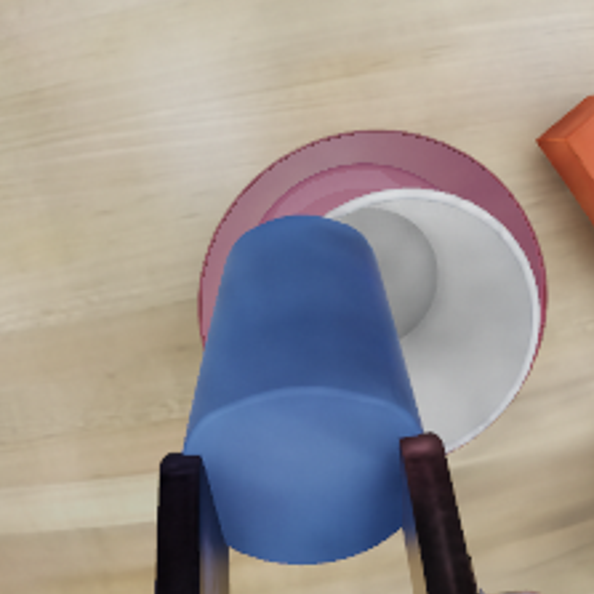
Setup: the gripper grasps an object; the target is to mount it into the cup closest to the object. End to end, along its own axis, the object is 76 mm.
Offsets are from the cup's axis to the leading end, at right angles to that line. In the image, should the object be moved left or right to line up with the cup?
Right
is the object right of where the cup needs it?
no
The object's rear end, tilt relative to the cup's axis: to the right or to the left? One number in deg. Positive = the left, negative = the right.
-0.4
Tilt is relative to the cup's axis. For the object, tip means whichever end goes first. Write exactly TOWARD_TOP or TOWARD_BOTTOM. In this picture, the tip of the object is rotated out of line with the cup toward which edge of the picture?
TOWARD_TOP
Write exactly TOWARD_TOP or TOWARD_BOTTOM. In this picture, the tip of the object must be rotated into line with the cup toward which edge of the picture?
TOWARD_BOTTOM
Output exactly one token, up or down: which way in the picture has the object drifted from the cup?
up
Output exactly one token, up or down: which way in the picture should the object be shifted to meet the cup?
down
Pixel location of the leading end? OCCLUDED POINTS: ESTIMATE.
(301, 283)
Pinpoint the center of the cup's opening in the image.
(400, 336)
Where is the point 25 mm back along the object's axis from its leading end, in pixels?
(304, 331)
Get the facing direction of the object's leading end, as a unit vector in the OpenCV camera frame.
[-0.07, -0.33, 0.94]
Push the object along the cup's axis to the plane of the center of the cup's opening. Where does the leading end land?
(301, 278)
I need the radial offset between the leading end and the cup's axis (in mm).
31
